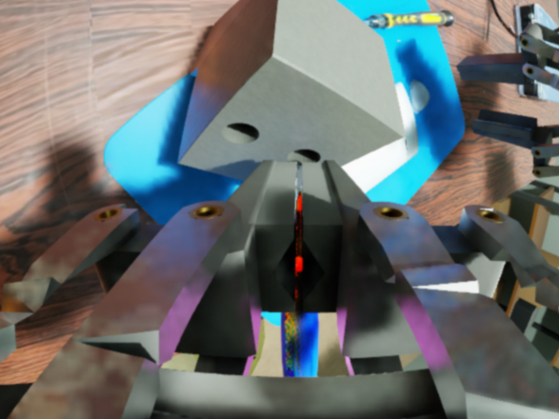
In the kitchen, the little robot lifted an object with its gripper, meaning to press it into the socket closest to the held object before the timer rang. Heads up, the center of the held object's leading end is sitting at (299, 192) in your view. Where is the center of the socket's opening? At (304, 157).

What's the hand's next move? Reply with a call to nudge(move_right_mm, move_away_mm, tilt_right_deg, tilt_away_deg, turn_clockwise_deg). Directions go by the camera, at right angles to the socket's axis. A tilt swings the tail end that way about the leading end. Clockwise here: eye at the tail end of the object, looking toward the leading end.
nudge(1.8, -0.6, 0, 17, 0)
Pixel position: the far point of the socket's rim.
(304, 165)
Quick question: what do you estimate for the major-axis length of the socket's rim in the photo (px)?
33 px
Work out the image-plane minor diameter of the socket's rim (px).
16 px
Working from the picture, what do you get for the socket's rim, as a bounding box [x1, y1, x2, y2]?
[287, 149, 320, 165]
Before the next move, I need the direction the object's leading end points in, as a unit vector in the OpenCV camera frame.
[-0.02, -0.85, 0.53]
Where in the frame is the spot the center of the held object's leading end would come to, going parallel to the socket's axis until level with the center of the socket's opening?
(299, 158)
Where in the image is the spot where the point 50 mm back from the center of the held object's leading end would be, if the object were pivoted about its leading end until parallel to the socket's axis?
(301, 328)
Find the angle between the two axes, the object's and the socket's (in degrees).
17°
